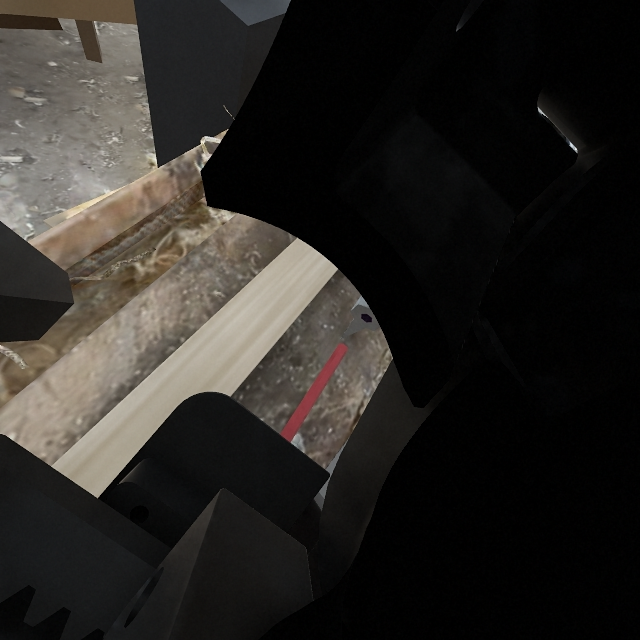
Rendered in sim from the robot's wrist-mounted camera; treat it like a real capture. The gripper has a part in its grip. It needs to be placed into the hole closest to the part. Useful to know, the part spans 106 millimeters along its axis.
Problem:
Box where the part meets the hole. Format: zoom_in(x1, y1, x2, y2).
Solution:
zoom_in(300, 300, 400, 400)
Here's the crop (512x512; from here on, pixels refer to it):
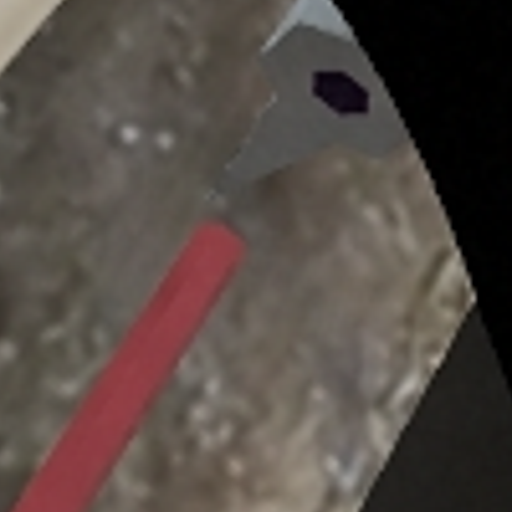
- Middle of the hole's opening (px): (340, 92)
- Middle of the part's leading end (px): (222, 240)
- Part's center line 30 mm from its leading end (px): (74, 473)
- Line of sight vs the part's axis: 61°
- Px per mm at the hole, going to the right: 9.0
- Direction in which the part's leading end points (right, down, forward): [0.51, -0.69, 0.51]
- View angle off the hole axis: 54°
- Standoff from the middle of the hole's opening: 22.0 mm
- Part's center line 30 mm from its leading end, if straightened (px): (70, 471)
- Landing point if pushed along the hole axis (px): (315, 99)
